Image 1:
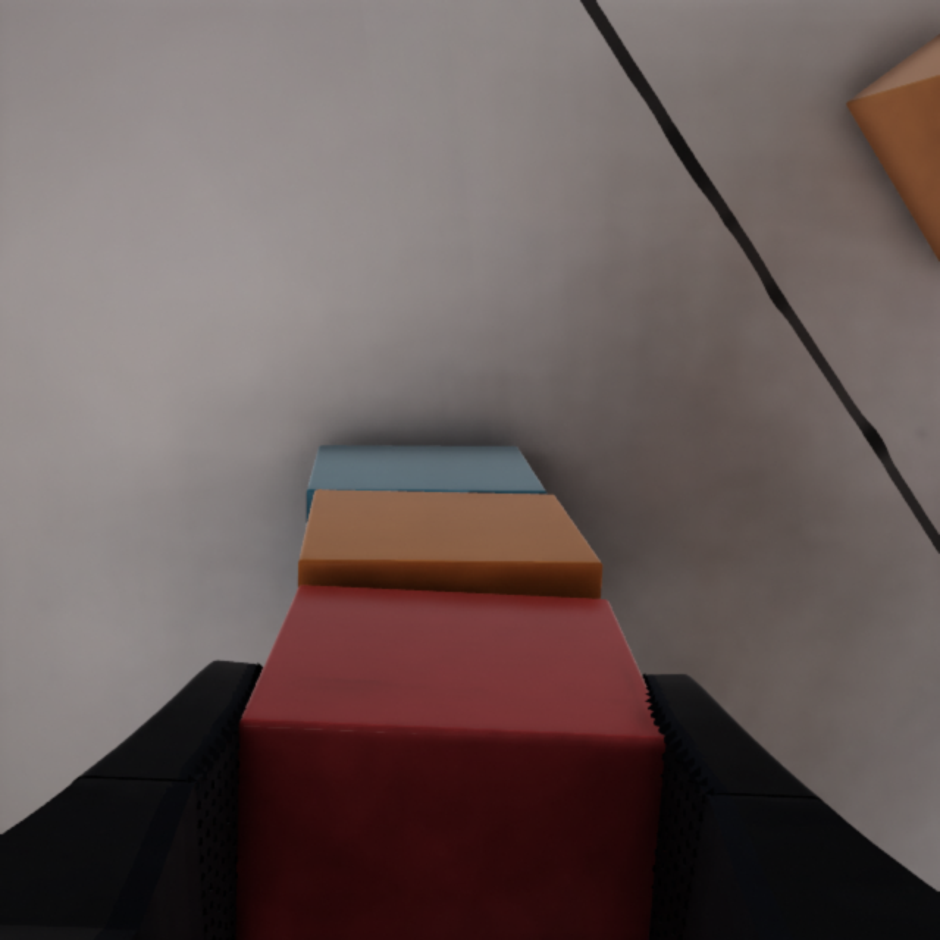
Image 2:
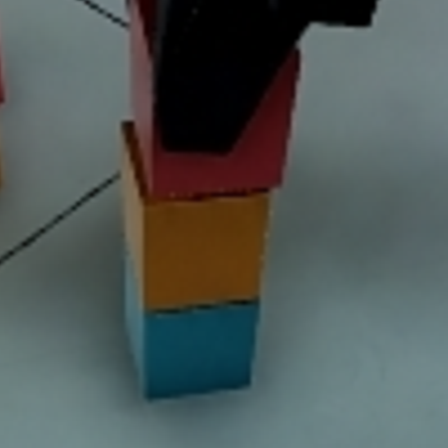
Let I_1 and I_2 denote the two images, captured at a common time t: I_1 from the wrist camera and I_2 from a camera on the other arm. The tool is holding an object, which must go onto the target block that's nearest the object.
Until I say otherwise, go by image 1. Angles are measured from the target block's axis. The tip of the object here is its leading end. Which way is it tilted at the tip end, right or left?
right

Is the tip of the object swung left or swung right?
It's swung right.

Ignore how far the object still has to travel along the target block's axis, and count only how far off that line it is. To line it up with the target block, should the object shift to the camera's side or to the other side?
the camera's side

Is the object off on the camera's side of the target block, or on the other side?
the other side

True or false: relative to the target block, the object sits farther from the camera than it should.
True
